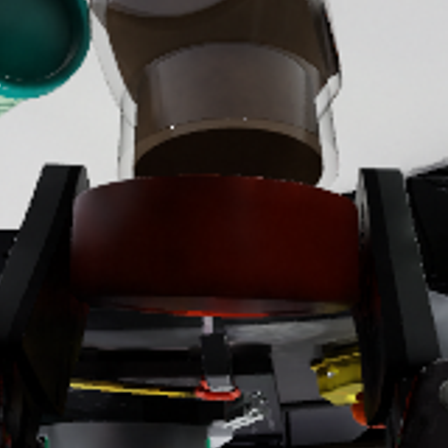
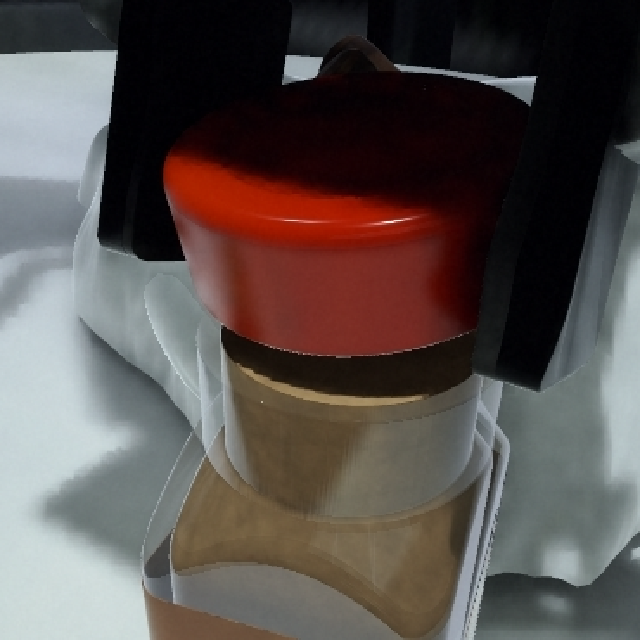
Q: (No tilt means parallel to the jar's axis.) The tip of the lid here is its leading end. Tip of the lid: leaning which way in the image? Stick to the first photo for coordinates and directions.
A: Right

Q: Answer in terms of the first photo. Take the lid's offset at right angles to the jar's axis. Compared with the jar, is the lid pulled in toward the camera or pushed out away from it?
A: Pulled in

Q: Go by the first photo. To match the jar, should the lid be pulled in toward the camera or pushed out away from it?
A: Pushed out

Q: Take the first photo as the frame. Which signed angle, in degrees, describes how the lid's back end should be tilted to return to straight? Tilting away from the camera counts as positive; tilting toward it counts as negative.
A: -12°

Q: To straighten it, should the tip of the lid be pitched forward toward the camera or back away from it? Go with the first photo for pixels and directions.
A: The tip should be pitched back away from the camera.

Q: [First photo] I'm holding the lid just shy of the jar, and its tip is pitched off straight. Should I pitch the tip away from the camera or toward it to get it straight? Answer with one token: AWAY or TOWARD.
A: AWAY

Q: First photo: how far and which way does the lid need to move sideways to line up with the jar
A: 2.2 mm right

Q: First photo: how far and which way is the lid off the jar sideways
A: 2.2 mm left

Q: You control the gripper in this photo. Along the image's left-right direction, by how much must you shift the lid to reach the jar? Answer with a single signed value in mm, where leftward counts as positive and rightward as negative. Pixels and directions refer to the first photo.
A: -2.2 mm
